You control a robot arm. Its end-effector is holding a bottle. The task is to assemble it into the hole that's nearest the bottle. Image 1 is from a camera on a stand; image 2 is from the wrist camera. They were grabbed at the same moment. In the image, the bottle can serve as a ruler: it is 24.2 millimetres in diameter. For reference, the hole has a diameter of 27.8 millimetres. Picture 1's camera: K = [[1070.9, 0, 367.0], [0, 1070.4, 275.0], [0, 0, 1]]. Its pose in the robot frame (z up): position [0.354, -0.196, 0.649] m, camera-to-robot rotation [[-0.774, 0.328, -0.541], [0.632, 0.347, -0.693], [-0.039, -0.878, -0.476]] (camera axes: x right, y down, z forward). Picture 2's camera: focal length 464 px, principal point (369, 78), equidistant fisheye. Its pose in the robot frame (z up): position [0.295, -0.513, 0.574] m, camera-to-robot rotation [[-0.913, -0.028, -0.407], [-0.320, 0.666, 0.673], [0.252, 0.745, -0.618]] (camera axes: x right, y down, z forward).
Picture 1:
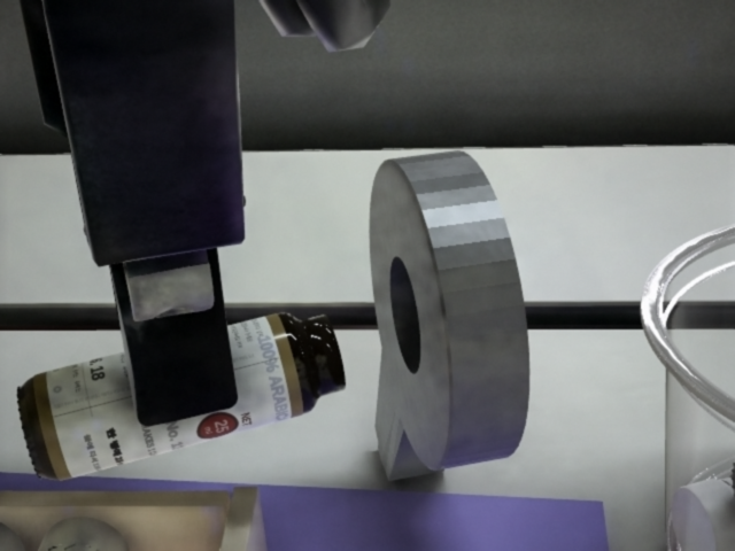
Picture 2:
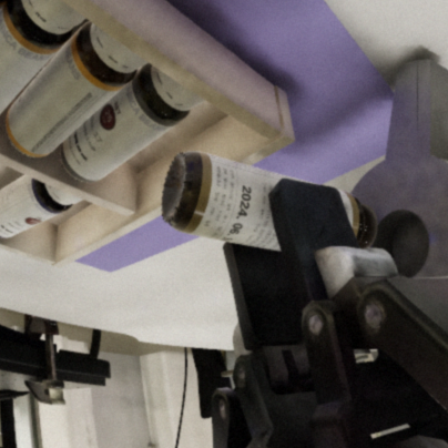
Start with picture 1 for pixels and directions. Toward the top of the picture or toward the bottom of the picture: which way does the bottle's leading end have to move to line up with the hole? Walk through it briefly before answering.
Leading end at (333, 352), hole at (404, 315)
Gap along the axis ≈ 17.6 mm
Pushed straight in, it lands at (406, 340)
Its miss has a component of 25.6 px toward the bottom of the picture
Scale that way ≈ 4.25 px/mm
Offset = 25.6 / 4.25 = 6.0 mm
Answer: Up

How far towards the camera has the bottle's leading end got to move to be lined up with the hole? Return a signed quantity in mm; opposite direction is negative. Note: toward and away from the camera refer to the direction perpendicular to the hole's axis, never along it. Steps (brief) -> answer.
Picture 1: leading end at (333, 352), hole at (404, 315)
Picture 2: leading end at (360, 228), hole at (399, 245)
Let g be the gap along the axis, d the offset away from picture 1's camera, and s the offset downward in picture 1
s ≈ 6.0 mm
In picture 1 it looks 17.6 mm out along the axis: 0.98 g + 0.21 d = 17.6
In picture 2 it looks -4.7 mm across the axis (down is positive): -0.87 d - 0.5 s = -4.7
Solving: g = 17.5 mm, d = 2.0 mm
Answer: 2.0

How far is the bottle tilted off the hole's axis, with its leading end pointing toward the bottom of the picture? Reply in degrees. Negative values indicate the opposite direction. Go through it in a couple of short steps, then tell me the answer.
Leading end at (333, 352)
50 mm back along its center line: (120, 408)
If it were straight, that would be at (116, 386)
The difference has a component of 21.8 px toward the bottom of the picture
At about 4.47 px/mm, that's 21.8 / 4.47 = 4.9 mm
Its rear end leans asin(4.9 / 50) = 6° that way, so its leading end points toward the top of the picture
Answer: -6
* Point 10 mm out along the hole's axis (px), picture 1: (363, 321)
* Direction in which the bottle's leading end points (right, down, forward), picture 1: [0.95, -0.24, 0.20]
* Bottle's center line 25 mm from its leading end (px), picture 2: (302, 217)
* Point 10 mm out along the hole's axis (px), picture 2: (381, 243)
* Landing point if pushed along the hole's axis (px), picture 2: (391, 232)

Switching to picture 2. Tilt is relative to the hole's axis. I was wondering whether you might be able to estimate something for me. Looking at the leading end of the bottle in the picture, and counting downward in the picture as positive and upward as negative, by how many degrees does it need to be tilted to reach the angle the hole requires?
-2°

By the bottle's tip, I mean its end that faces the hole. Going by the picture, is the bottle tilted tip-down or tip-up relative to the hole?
tip-down

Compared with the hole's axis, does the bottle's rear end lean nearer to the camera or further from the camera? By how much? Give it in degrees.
5° further
